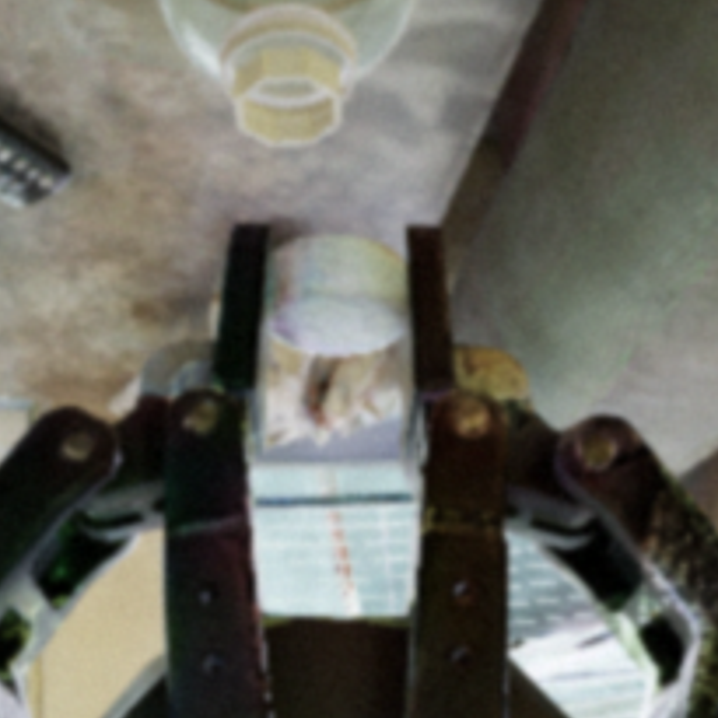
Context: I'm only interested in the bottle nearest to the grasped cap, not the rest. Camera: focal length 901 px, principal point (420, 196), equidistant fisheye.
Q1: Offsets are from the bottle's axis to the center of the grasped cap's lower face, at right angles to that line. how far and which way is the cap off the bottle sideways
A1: 8 mm right
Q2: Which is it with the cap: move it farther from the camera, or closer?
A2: Move it closer to the camera, 10 mm.
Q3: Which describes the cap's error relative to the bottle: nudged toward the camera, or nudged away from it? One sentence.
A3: It's nudged away from the camera.
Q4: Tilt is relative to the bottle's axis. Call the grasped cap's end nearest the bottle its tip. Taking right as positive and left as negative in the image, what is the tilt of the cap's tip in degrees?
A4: 3.5°
